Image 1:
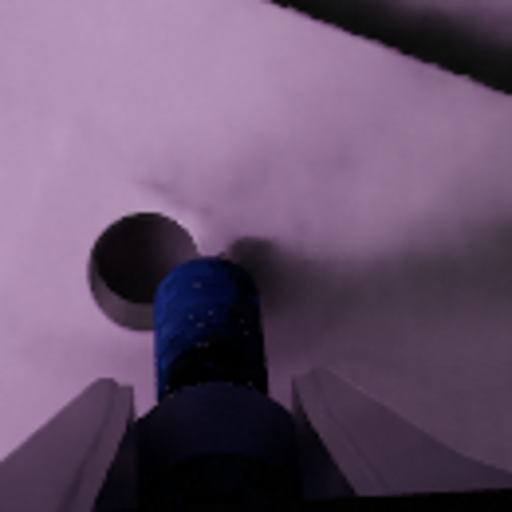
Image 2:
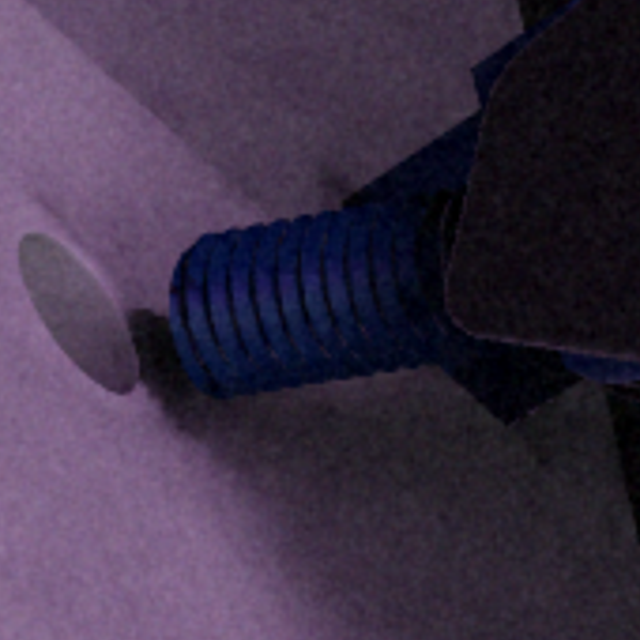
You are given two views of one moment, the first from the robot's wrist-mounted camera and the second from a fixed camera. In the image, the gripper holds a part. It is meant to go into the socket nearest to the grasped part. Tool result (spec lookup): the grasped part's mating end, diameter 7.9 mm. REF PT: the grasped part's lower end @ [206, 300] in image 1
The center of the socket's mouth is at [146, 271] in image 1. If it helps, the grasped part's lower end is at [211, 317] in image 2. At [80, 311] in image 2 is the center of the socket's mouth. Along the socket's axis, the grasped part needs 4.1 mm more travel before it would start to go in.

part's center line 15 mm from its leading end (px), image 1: [214, 418]
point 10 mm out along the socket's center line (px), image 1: [146, 289]
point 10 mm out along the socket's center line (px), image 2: [246, 199]
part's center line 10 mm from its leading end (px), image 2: [394, 285]
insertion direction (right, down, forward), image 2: [-0.78, 0.52, 0.35]
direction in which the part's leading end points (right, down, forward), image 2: [-0.85, 0.16, 0.50]
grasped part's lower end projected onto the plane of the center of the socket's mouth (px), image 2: [143, 362]
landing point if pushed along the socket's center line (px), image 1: [205, 292]
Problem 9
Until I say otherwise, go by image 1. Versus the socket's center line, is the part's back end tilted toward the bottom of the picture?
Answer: yes
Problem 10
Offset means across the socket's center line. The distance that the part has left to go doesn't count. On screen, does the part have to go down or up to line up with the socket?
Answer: Up
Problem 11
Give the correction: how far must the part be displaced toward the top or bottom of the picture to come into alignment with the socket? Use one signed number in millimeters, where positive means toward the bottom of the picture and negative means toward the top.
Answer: -1.6 mm
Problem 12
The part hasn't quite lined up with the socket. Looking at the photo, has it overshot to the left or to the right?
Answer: It has overshot to the right.
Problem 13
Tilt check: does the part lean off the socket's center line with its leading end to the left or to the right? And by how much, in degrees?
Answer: left, 1 degree
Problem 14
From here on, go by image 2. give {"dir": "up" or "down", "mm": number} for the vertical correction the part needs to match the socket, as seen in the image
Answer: {"dir": "up", "mm": 3.7}
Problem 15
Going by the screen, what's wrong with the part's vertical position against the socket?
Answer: It's low
